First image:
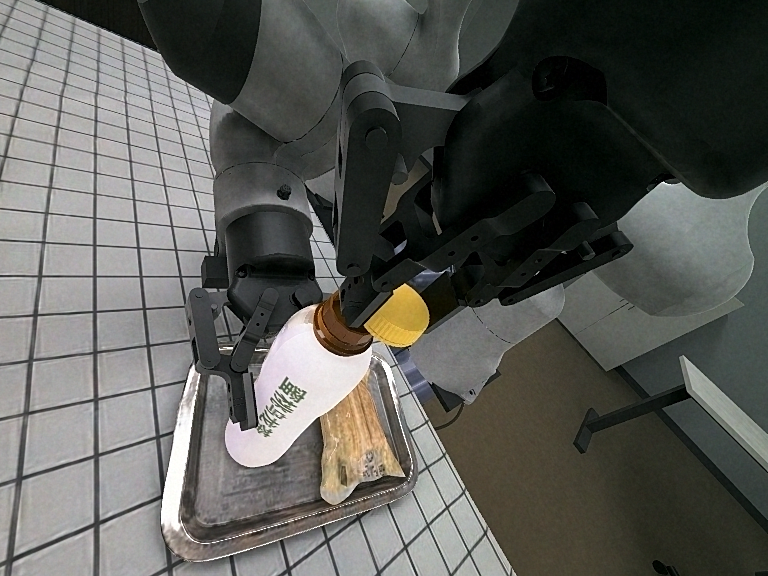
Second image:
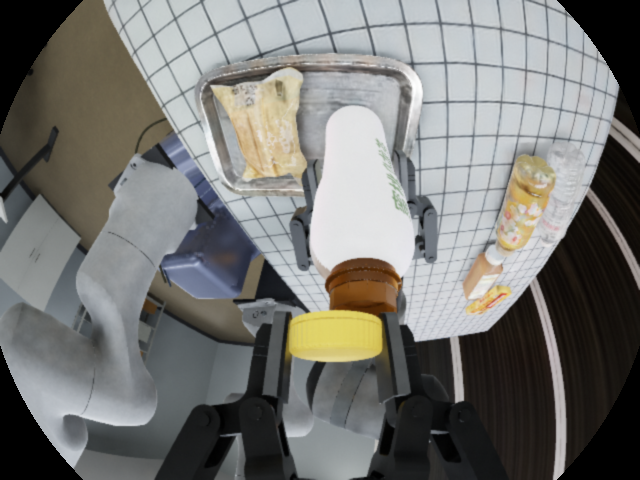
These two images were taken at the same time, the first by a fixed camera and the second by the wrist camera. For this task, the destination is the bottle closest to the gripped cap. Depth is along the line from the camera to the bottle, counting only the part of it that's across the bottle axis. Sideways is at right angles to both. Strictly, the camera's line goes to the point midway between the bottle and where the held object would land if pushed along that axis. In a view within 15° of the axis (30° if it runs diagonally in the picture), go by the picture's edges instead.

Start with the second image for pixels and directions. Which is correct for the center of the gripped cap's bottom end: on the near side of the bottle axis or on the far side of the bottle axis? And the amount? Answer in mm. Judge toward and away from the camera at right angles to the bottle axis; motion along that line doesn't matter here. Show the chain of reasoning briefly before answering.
The second image: leading end at (335, 325), bottle at (363, 314)
The first image: leading end at (388, 317), bottle at (356, 310)
Let g be the gap along the axis, d the offset away from the second image's camera, and s the offset to the right in the second image
s ≈ -12.8 mm
In the second image it looks 4.9 mm out along the axis: 0.93 g + 0.36 d + 0.02 s = 4.9
In the first image it looks 16.9 mm across the axis (right is positive): -0.72 d - 0.7 s = 16.9
Solving: g = 9.8 mm, d = -11.0 mm
Answer: near side, 11.0 mm

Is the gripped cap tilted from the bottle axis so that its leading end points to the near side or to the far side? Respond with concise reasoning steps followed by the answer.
Leading end at (335, 325)
10 mm back along its center line: (335, 347)
If it were straight, that would be at (334, 347)
The difference has a component of 0.2 px to the far side
At about 0.53 px/mm, that's 0.2 / 0.53 = 0.4 mm
Its rear end leans asin(0.4 / 10) = 2° that way, so its leading end points to the near side
Answer: near side

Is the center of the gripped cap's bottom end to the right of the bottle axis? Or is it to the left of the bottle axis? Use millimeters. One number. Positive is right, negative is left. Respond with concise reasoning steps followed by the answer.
Leading end at (335, 325), bottle at (363, 314)
Gap along the axis ≈ 9.8 mm
Pushed straight on, it lands at (336, 305)
Its miss has a component of 26.9 px left
Scale that way ≈ 2.11 px/mm
Offset = 26.9 / 2.11 = 12.7 mm
Answer: -12.7

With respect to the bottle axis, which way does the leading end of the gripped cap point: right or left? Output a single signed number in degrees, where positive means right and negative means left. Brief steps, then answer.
Leading end at (335, 325)
10 mm back along its center line: (335, 347)
If it were straight, that would be at (334, 347)
The difference has a component of 1.4 px right
At about 2.38 px/mm, that's 1.4 / 2.38 = 0.6 mm
Its rear end leans asin(0.6 / 10) = 3° that way, so its leading end points left
Answer: -3
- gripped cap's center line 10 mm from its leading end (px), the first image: (397, 306)
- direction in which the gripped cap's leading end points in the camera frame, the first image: [-0.47, 0.66, 0.59]
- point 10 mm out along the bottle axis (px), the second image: (363, 333)
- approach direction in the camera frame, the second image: [0.09, -0.77, 0.63]
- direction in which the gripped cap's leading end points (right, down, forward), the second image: [0.03, -0.79, 0.61]
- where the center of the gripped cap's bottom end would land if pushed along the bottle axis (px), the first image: (380, 327)

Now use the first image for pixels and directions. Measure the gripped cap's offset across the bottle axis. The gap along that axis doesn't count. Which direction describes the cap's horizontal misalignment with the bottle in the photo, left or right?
Right

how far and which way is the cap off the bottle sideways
16.8 mm right
